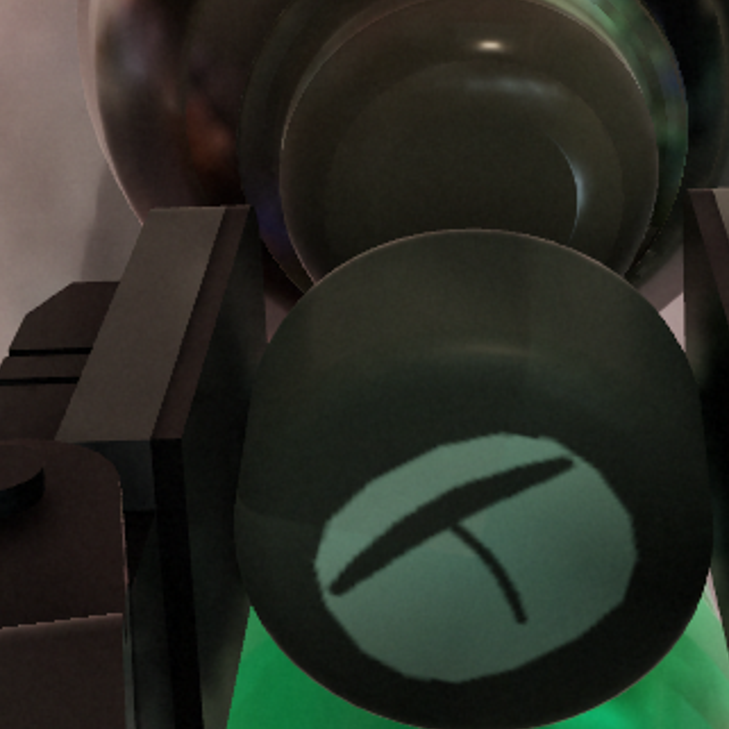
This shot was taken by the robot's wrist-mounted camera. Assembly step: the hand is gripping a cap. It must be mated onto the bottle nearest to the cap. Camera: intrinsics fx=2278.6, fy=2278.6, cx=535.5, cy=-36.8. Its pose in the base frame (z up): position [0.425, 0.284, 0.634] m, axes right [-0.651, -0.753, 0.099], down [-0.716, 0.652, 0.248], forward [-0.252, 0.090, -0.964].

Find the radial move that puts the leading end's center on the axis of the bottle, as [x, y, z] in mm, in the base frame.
[9.1, -8.4, 0.0]
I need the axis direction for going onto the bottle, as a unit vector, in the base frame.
[0.00, 0.00, -1.00]
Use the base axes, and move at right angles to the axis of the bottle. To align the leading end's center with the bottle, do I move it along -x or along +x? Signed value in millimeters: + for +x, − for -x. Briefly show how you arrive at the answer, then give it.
Move right ≈ 2.4 mm, along [-0.52, -0.85, 0.00]
Move farther from the camera ≈ -12.1 mm, along [-0.85, 0.52, 0.00]
x: 2.4 × -0.52 + -12.1 × -0.85 = 9.0 mm
So: 9.0
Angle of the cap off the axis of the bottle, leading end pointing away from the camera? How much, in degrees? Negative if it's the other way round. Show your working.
If it were straight, the cap would be seen about 26° from end-on
It's seen about 34° from end-on
Its tail end leans 34 - 26 = 8° farther from the camera, so its leading end points closer to the camera
So: -8
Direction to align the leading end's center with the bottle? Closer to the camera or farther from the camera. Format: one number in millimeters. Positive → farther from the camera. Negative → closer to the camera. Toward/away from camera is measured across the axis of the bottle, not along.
-12.1
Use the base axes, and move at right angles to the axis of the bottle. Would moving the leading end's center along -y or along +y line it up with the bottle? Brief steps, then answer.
Move right ≈ 2.4 mm, along [-0.52, -0.85, 0.00]
Move farther from the camera ≈ -12.1 mm, along [-0.85, 0.52, 0.00]
y: 2.4 × -0.85 + -12.1 × 0.52 = -8.3 mm
So: -y
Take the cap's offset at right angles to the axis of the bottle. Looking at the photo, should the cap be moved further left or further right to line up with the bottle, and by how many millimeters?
Further right, 2.4 mm
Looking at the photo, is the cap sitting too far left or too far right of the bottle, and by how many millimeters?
Too far left, 2.4 mm
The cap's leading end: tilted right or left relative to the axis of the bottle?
Right
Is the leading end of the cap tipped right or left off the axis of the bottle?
Right
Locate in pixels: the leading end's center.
(477, 411)
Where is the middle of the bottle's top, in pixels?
(476, 208)
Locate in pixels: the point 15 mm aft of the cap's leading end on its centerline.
(479, 556)
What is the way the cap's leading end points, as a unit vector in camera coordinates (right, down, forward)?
[-0.03, -0.39, 0.92]
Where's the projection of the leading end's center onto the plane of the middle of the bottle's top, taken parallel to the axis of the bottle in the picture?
(471, 379)
